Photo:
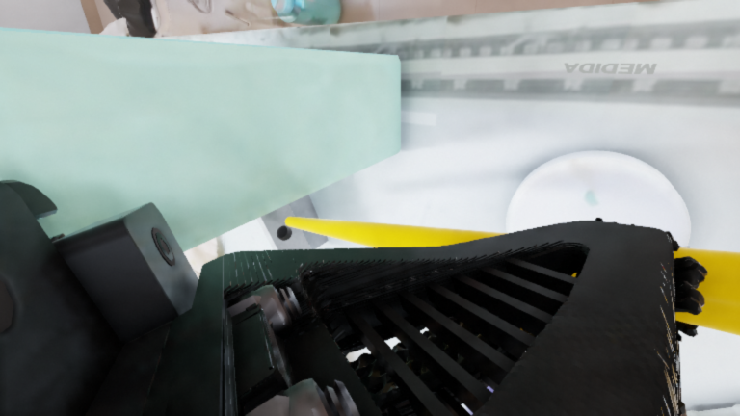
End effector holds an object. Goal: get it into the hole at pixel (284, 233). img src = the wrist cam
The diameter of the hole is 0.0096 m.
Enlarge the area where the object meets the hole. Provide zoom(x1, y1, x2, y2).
zoom(230, 160, 330, 260)
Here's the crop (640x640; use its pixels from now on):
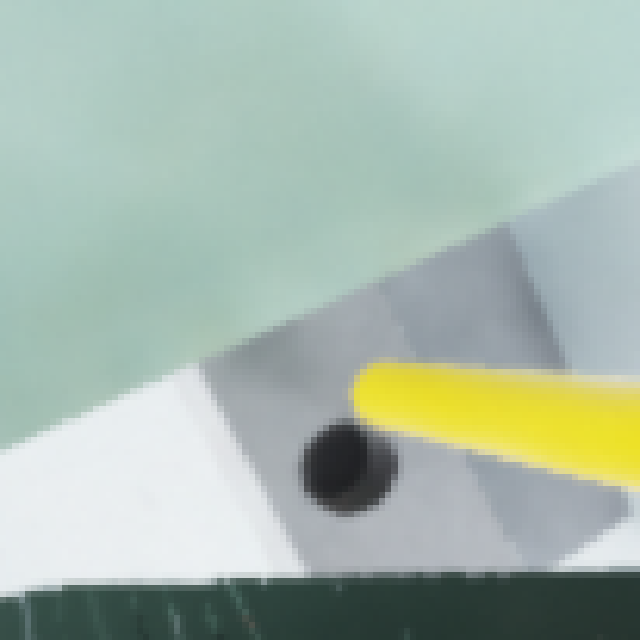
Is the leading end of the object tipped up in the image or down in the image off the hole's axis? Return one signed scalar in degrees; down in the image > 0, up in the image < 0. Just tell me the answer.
-1
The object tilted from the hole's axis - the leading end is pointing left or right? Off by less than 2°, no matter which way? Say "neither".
Left
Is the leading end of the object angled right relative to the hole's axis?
No
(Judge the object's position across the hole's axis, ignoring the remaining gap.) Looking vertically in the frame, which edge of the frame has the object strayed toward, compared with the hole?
The top edge
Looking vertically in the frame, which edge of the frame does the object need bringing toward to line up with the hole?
The bottom edge
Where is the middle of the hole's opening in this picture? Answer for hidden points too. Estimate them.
(349, 467)
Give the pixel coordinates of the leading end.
(384, 394)
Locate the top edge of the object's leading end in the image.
(384, 360)
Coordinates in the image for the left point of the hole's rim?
(300, 470)
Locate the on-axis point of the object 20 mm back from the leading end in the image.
(479, 409)
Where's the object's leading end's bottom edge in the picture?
(384, 427)
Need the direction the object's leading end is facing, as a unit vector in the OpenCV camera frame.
[-0.61, -0.03, 0.79]
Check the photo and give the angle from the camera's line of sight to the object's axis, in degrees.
24
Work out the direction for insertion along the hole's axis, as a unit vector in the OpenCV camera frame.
[-0.44, -0.02, 0.90]
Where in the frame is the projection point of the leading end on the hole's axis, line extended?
(383, 484)
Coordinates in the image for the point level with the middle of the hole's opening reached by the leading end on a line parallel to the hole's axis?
(351, 384)
